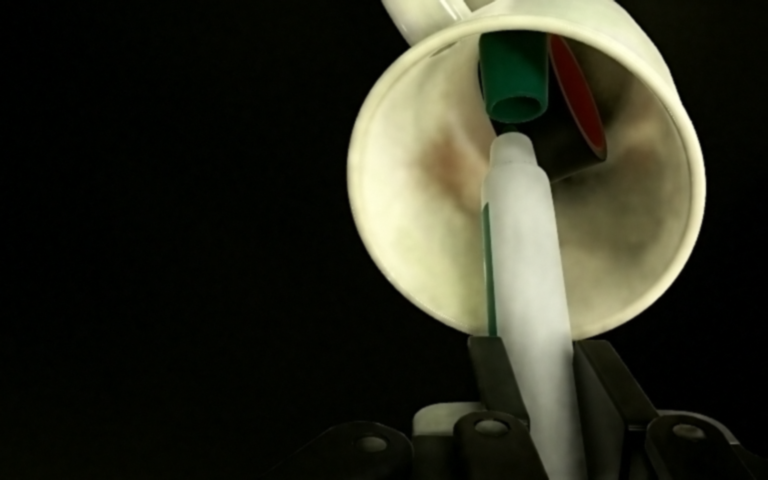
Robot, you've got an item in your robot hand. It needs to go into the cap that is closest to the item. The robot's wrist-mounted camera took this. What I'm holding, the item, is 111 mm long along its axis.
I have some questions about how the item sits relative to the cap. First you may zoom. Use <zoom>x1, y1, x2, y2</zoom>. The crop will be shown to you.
<zoom>440, 60, 650, 270</zoom>
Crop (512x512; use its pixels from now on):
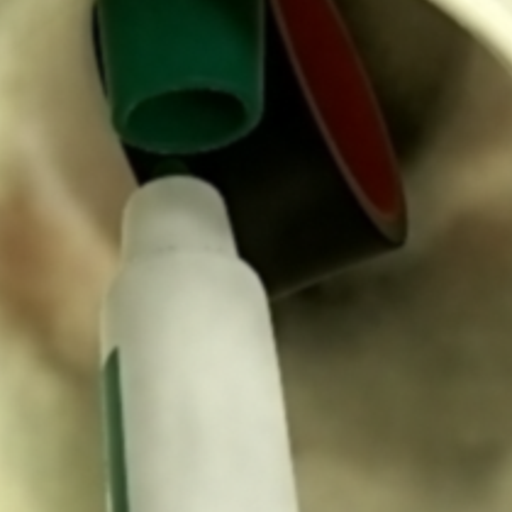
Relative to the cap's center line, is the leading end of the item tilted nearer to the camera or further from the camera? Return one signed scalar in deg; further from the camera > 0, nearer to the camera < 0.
19
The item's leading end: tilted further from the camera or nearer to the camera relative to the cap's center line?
Further
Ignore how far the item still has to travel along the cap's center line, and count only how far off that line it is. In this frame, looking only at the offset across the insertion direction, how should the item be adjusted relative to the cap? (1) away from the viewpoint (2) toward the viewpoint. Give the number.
2
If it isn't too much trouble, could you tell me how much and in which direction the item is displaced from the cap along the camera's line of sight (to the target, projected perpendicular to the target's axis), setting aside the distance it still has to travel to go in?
3.9 mm away from the camera
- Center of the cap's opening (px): (186,119)
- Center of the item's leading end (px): (169,167)
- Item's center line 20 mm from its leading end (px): (181,295)
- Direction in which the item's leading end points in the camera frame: [0.04, -0.76, 0.64]
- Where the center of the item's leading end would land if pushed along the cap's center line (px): (169,137)
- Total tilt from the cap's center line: 20 degrees
